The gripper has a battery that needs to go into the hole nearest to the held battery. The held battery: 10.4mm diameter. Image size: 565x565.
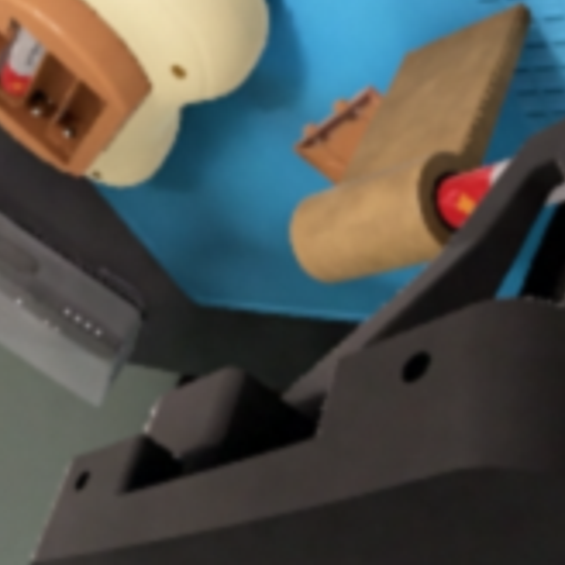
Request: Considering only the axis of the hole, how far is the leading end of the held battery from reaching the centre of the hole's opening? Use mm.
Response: 0.2 mm
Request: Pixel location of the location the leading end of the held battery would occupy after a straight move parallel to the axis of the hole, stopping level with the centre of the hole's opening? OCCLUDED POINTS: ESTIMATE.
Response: [449, 204]
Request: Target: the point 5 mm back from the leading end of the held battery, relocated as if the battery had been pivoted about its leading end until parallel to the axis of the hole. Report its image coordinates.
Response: [468, 199]
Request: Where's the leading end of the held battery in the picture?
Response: [450, 204]
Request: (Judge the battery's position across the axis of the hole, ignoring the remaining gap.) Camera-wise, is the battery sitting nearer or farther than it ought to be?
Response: nearer
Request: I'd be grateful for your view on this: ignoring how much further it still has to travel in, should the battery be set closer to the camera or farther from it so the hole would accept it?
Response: farther
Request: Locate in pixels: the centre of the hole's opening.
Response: [454, 202]
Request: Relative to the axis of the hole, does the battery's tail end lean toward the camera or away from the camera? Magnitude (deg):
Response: 0 degrees
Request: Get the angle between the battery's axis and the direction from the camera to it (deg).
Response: 48 degrees
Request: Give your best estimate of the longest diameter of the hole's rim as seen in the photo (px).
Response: 64 px
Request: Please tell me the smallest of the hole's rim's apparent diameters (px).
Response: 42 px
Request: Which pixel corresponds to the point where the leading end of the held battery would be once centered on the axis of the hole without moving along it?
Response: [455, 202]
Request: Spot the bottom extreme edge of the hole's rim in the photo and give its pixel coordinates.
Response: [463, 233]
